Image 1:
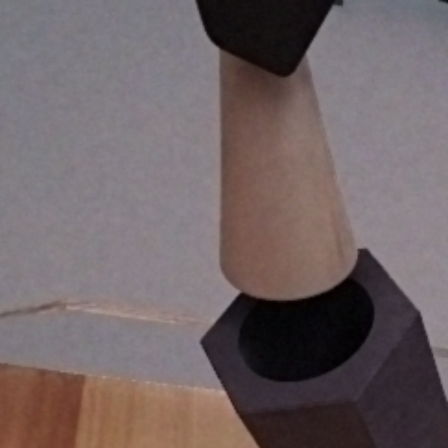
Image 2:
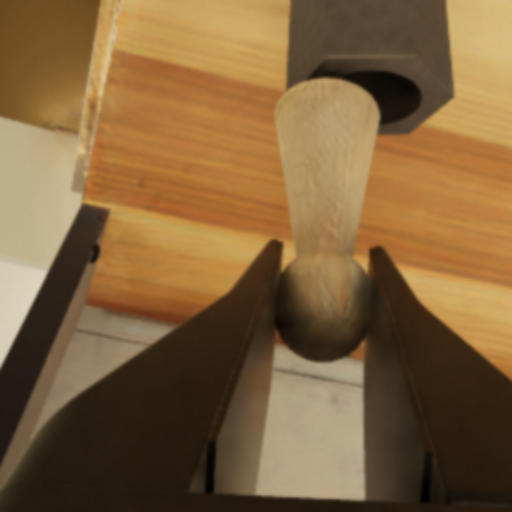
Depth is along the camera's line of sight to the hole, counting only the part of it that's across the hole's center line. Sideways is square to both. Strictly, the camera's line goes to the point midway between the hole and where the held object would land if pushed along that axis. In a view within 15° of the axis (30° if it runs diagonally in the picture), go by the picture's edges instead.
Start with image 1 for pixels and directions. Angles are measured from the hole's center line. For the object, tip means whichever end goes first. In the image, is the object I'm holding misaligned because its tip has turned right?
No
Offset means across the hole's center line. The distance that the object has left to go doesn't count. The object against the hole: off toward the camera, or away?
away
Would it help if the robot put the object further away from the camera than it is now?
No
